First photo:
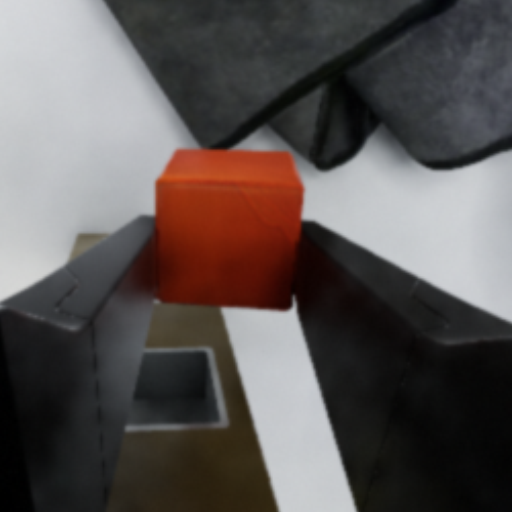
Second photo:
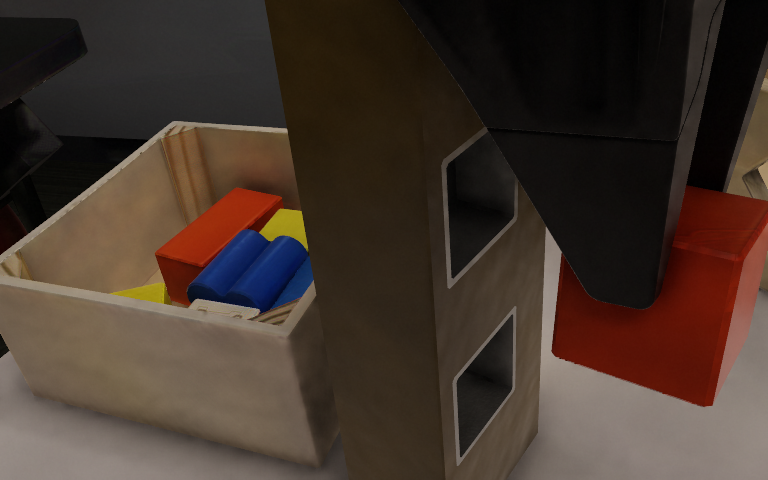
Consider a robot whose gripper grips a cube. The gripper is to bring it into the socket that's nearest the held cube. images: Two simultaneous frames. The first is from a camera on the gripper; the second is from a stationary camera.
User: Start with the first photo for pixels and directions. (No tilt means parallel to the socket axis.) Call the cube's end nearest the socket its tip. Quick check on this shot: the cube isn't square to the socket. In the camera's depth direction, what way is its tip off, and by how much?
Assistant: Away from the camera, 2°
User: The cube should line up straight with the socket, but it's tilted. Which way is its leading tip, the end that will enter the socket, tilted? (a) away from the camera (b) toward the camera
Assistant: a
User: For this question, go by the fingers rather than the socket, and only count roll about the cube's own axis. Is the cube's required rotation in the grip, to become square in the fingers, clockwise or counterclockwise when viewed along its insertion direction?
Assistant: Counterclockwise
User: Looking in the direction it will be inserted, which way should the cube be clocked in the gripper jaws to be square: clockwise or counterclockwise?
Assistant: Counterclockwise
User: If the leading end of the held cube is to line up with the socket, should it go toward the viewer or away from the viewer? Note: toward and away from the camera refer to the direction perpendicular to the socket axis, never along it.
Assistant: away
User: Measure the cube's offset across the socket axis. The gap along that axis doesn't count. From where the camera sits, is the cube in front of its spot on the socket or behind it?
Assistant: in front
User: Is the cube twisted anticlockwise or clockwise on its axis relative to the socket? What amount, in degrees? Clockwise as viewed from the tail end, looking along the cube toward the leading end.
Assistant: clockwise, 11°
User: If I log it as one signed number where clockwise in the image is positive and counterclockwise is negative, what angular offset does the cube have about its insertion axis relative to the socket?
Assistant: 11°
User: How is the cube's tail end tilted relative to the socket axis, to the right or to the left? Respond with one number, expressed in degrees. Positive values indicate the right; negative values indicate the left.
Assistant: 0
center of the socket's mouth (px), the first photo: (155, 384)
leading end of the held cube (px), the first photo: (225, 278)
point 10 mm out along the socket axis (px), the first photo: (155, 352)
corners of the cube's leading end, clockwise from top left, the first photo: (173, 251), (283, 257), (292, 313), (155, 304)
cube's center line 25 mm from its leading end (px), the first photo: (229, 179)
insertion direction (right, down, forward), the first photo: [0.00, 0.94, 0.34]
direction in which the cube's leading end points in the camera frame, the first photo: [0.00, 0.93, 0.37]
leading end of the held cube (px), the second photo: (586, 261)
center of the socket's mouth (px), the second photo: (483, 193)
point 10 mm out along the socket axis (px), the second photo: (522, 203)
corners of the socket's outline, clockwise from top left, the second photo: (446, 165), (515, 109), (514, 217), (451, 280)
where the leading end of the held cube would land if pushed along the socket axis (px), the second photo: (444, 220)
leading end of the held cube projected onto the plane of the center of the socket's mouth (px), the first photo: (220, 388)
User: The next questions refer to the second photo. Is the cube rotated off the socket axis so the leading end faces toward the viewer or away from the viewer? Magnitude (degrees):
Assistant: away, 1°
